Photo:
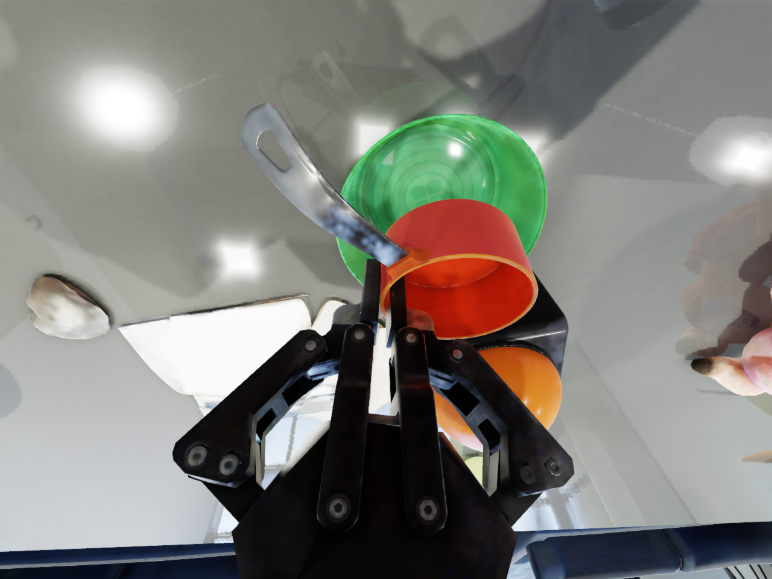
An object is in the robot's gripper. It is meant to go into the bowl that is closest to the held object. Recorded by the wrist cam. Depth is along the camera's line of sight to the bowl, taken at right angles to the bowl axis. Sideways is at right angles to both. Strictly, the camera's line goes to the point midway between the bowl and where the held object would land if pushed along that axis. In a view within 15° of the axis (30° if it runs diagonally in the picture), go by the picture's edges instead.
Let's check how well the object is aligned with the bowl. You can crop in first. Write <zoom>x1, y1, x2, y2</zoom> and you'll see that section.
<zoom>250, 50, 630, 430</zoom>
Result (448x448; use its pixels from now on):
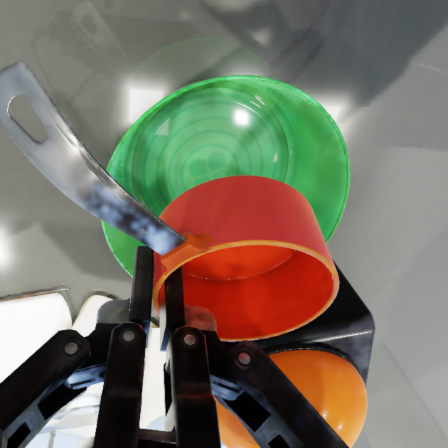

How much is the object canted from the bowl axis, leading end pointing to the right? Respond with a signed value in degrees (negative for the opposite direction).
+8

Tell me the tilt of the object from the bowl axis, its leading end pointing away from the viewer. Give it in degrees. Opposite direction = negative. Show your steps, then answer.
Leading end at (228, 231)
30 mm back along its center line: (236, 287)
If it were straight, that would be at (242, 271)
The difference has a component of 14.8 px away from the viewer
At about 1.88 px/mm, that's 14.8 / 1.88 = 7.9 mm
Its back end leans asin(7.9 / 30) = 15° that way, so its leading end points toward the viewer
=> -15
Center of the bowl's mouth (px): (223, 212)
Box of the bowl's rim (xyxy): [102, 79, 346, 302]
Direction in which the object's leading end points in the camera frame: [-0.02, -0.83, 0.55]
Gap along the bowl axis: 15.4 mm
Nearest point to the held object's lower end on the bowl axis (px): (230, 229)
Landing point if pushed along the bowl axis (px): (222, 214)
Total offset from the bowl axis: 1.3 mm
